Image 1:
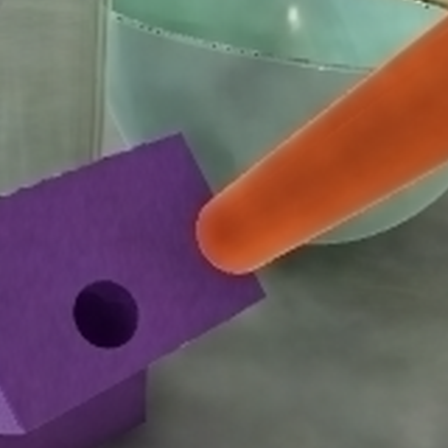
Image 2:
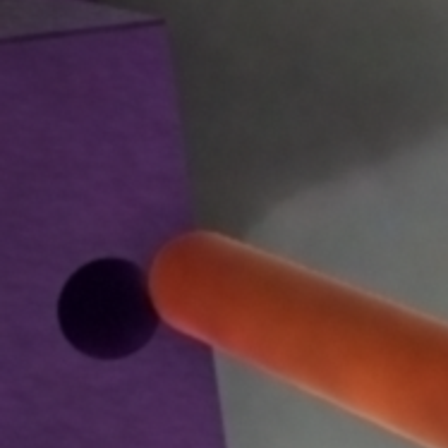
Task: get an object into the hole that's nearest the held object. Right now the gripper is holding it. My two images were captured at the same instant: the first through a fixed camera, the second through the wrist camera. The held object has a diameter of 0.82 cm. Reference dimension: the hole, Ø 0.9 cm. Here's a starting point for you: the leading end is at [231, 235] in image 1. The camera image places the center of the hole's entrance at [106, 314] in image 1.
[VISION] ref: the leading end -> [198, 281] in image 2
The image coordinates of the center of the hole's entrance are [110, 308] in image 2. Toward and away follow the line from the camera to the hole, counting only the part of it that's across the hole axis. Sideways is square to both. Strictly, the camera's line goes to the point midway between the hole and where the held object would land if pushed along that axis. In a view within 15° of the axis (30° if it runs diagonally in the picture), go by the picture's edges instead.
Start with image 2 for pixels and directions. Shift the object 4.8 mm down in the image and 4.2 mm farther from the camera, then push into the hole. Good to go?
Yes. It's already straight, so go ahead.
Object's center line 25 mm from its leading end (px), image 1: [395, 127]
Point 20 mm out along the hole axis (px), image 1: [169, 279]
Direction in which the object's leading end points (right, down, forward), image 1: [-0.50, 0.36, 0.79]
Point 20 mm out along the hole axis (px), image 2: [200, 347]
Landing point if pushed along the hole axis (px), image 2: [87, 239]
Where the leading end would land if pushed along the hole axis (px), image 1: [142, 287]
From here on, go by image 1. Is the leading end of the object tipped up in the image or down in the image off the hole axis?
Down
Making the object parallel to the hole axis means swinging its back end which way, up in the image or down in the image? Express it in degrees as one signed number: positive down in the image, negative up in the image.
2
